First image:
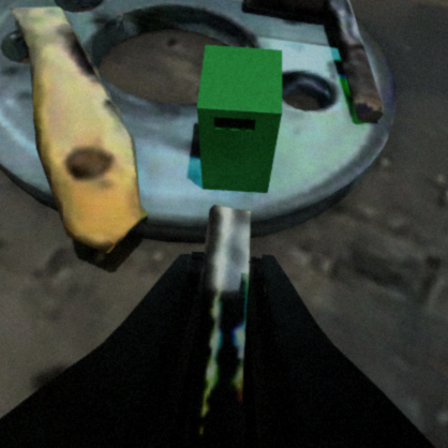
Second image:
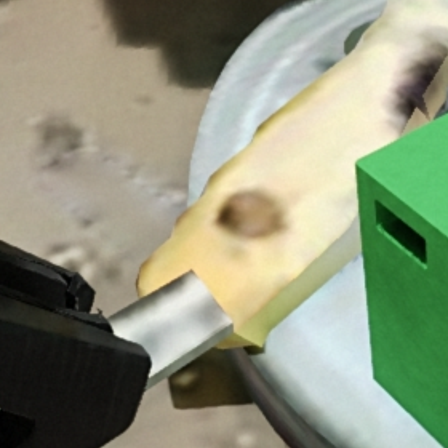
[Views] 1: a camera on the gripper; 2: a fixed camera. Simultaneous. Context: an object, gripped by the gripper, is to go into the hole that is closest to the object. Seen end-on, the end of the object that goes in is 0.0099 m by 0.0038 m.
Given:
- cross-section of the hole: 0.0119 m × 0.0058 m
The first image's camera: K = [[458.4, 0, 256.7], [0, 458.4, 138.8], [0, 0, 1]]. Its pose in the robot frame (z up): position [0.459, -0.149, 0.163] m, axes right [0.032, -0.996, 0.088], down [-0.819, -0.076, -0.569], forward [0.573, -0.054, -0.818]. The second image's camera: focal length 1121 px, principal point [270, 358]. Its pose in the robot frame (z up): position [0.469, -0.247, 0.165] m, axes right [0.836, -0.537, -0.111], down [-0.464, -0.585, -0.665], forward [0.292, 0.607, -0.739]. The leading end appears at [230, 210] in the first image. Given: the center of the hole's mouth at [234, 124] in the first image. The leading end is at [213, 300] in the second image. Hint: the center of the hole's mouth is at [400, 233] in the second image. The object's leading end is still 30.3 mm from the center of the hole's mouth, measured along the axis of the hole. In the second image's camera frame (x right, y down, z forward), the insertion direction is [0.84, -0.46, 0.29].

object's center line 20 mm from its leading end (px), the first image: [223, 296]
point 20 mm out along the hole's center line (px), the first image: [230, 185]
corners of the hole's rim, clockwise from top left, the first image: [214, 117], [255, 119], [254, 131], [214, 129]
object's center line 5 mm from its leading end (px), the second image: [180, 320]
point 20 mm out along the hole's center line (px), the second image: [282, 297]
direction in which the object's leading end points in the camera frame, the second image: [0.82, -0.53, 0.21]
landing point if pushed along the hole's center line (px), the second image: [401, 201]
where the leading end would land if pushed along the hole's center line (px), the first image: [237, 111]
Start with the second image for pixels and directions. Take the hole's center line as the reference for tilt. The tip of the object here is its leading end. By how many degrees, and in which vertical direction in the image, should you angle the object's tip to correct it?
4° down
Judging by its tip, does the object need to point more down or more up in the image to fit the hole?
down
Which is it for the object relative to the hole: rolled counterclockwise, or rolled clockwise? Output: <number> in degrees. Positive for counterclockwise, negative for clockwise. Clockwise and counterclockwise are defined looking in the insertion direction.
-20
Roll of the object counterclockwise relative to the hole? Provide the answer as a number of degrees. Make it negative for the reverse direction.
-20
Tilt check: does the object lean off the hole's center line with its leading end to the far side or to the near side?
near side
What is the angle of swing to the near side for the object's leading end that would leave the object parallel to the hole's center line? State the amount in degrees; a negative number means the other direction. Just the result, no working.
-4
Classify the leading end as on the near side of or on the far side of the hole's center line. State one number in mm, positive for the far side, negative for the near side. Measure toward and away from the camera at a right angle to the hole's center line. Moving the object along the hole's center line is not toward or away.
-5
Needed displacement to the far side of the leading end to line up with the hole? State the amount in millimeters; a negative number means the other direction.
+5
